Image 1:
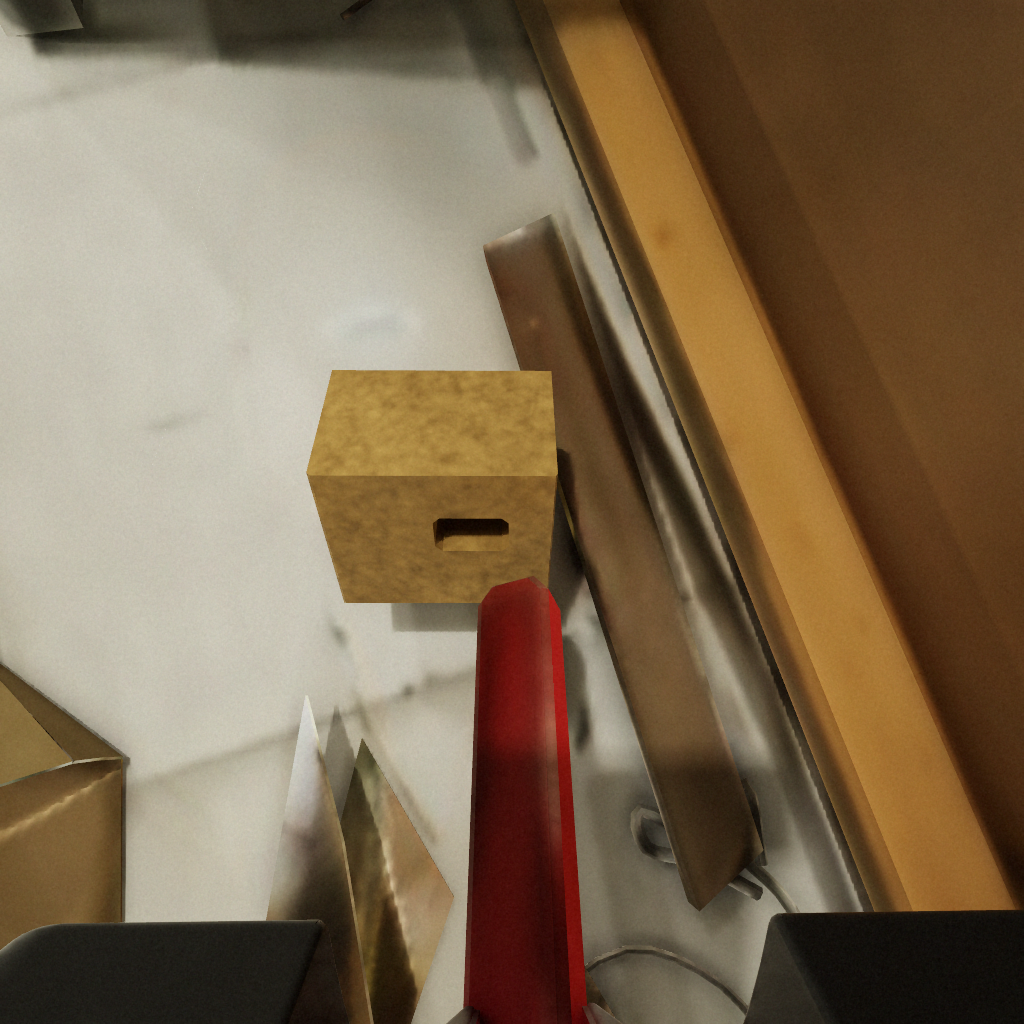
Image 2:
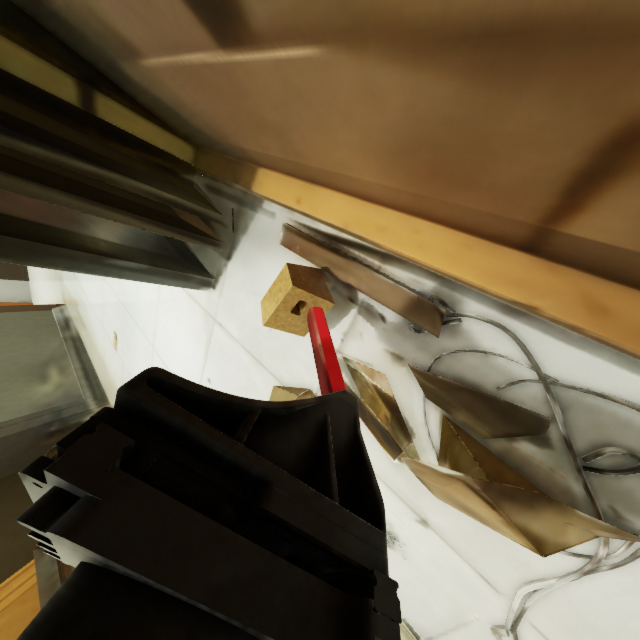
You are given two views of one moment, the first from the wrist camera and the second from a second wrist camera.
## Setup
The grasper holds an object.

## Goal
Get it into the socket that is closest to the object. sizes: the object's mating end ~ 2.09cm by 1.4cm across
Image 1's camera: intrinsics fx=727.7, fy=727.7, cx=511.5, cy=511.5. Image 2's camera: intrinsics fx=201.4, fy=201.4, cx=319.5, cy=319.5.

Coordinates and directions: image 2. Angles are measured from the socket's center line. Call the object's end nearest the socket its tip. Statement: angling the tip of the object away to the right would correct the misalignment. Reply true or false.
false
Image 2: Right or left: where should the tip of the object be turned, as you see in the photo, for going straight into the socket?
left
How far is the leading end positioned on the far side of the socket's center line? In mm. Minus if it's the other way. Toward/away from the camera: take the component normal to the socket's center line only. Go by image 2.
-5.2
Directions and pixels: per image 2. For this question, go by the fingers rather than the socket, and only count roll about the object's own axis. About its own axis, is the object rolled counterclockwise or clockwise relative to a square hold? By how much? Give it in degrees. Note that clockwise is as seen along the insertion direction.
Counterclockwise, 21°
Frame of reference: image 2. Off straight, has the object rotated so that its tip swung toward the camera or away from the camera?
Away from the camera
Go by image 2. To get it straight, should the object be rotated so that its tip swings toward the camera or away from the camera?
Toward the camera
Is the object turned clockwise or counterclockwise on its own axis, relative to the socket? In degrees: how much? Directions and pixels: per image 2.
Counterclockwise, 22°
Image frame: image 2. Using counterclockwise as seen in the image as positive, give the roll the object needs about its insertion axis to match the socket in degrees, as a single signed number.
-22
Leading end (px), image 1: (519, 591)
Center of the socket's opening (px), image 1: (471, 535)
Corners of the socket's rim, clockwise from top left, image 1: (431, 518), (508, 518), (508, 551), (435, 550)
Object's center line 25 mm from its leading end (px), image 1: (519, 665)
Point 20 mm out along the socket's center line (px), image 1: (468, 591)
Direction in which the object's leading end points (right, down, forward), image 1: [0.00, -0.69, 0.72]
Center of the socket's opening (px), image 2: (300, 308)
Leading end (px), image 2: (314, 311)
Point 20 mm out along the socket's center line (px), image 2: (303, 320)
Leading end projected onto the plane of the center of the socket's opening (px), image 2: (310, 301)
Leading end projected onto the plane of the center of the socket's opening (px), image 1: (518, 547)
